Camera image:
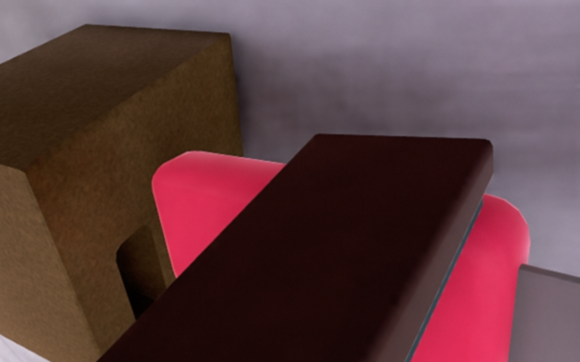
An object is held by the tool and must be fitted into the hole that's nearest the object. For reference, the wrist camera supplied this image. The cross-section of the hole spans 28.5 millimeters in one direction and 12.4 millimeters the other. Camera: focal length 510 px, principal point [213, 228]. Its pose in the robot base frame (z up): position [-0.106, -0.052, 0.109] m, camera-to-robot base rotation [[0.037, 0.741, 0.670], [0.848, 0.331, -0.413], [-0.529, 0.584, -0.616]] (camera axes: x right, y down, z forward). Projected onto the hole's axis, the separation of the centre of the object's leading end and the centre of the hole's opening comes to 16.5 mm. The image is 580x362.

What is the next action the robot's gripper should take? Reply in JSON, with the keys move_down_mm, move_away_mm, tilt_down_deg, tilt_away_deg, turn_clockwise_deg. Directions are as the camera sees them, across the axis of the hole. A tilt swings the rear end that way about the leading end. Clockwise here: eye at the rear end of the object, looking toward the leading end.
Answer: {"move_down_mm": 14.6, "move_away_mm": 19.7, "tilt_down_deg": -1, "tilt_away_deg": 13, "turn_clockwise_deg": -6}

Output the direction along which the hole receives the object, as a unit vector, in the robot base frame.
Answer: [0.12, -0.99, 0.00]

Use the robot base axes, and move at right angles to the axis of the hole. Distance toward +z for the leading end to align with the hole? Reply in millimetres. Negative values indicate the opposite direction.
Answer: -1.3

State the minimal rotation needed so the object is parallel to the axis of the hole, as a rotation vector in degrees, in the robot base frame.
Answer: [-9, -1, -9]

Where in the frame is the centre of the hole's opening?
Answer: [144, 281]

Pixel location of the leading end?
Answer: [178, 219]

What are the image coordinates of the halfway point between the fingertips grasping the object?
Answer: [406, 275]

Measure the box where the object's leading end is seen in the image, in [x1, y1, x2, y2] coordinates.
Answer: [143, 151, 208, 284]

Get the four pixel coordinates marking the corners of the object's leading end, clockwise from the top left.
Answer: [143, 172], [184, 151], [208, 260], [173, 284]

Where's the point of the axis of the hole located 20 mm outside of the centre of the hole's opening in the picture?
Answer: [215, 307]

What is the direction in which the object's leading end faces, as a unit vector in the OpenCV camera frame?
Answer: [-0.71, -0.21, 0.67]

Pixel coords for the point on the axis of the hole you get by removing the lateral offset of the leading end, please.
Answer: [201, 302]

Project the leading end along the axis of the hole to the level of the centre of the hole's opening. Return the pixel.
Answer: [114, 201]
